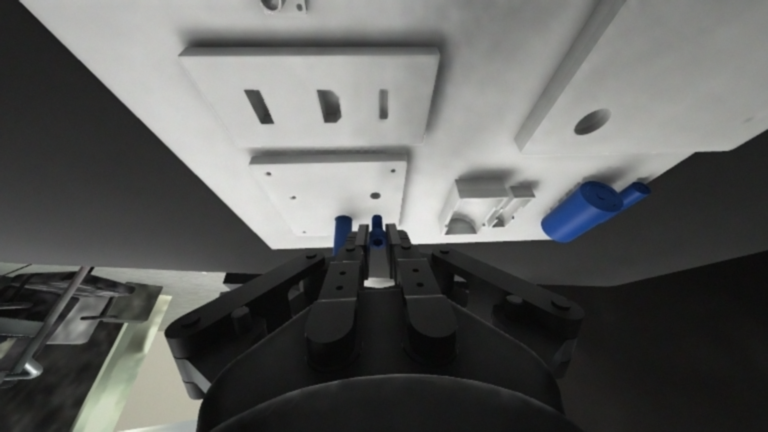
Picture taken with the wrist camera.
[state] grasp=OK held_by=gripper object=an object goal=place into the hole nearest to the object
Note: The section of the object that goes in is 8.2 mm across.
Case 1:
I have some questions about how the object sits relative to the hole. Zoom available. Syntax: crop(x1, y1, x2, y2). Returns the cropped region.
crop(320, 160, 420, 260)
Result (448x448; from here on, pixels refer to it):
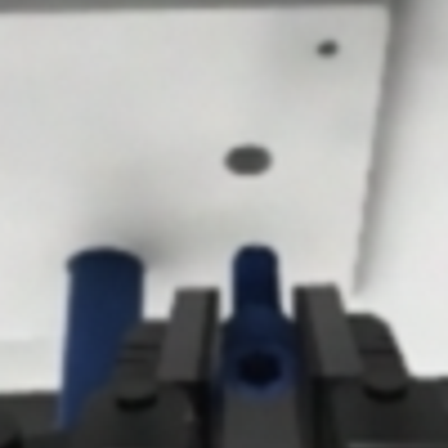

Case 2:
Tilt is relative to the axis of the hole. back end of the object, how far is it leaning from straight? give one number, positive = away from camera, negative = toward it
-23°

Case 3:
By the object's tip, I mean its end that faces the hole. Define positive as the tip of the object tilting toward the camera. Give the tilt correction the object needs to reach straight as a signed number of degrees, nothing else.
23

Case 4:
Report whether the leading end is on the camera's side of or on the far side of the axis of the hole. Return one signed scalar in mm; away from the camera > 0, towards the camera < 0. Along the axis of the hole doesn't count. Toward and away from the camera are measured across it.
-0.1
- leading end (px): (255, 261)
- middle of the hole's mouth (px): (249, 161)
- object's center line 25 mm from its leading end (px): (258, 355)
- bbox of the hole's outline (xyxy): [225, 146, 272, 175]
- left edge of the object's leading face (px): (231, 262)
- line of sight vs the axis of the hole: 53°
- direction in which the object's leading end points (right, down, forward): [-0.05, -0.58, 0.81]
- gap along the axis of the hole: 22.3 mm
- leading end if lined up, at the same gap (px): (252, 261)
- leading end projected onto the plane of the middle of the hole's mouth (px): (251, 160)
